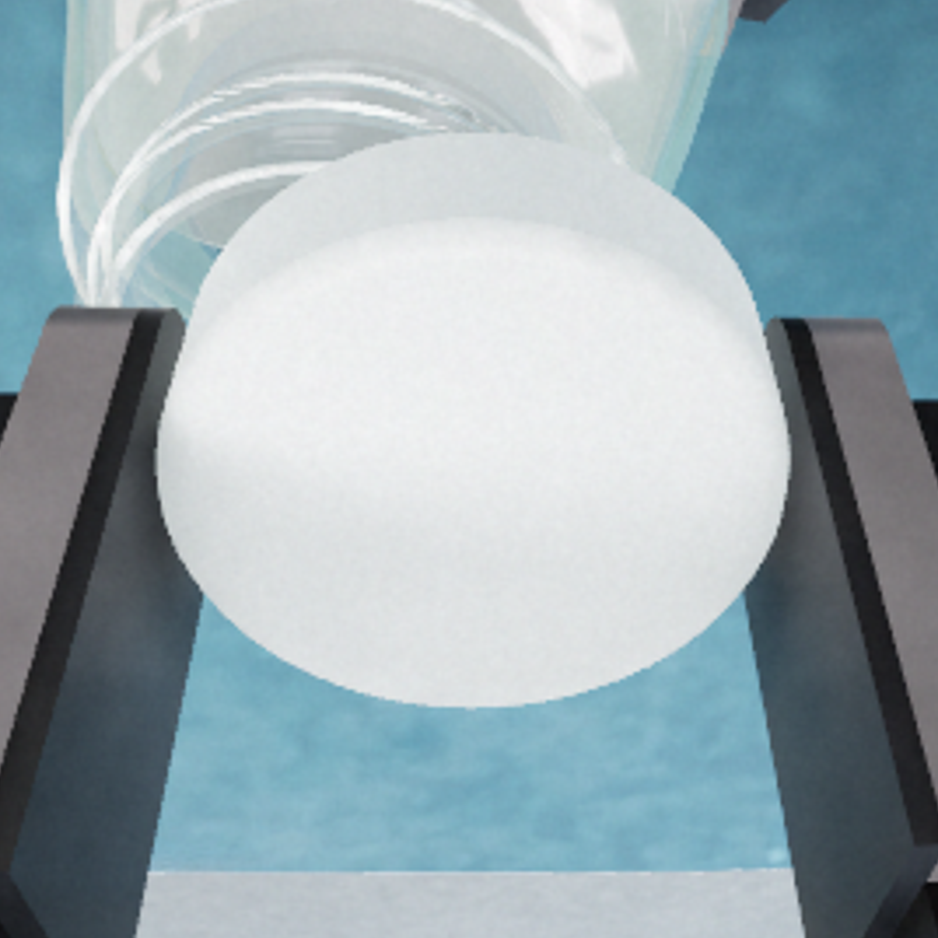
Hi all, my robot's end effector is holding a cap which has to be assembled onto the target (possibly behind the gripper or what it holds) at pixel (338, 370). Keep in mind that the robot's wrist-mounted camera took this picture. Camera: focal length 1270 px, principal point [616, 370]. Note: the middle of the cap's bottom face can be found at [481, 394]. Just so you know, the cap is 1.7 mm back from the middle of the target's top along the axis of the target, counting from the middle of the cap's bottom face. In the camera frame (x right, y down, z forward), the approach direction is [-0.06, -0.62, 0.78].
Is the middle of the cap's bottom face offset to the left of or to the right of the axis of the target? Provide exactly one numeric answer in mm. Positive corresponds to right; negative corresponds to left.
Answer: 9.8
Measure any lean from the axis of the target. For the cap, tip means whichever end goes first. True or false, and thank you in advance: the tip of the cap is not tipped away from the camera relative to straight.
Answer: False
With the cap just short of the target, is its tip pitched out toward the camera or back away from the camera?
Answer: Back away from the camera
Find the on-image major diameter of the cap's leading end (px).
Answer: 579
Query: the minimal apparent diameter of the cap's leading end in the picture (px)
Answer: 463
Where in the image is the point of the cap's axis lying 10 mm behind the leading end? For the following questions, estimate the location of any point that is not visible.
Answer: [480, 490]
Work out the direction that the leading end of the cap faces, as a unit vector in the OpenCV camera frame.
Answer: [-0.08, -0.58, 0.81]
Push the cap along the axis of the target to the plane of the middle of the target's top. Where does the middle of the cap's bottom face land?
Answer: [482, 378]
